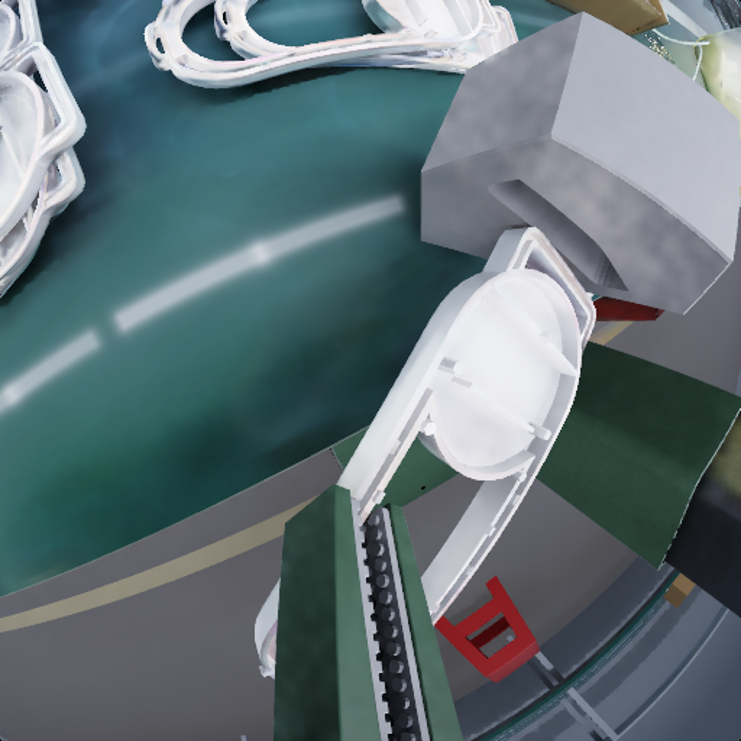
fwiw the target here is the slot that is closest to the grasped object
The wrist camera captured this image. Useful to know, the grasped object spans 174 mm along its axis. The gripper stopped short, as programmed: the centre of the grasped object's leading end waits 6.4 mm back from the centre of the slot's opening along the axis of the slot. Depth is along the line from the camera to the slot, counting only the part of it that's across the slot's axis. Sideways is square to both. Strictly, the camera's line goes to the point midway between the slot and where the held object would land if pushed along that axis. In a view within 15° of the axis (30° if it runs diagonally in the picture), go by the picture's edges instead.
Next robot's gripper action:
Tilt the grasped object's back end 2.7 degrees right and 12.3 degrees to the far side, pivoting on its leading end. Move the grasped object 1.7 mm right and 11.4 mm to the near side. Then slide it straight in.
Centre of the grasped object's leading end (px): (558, 269)
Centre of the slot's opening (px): (572, 243)
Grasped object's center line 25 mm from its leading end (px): (529, 334)
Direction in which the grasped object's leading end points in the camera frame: [0.49, -0.87, 0.03]
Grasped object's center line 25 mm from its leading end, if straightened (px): (531, 339)
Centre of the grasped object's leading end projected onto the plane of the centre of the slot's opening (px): (563, 253)
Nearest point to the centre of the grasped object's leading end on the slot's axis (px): (566, 261)
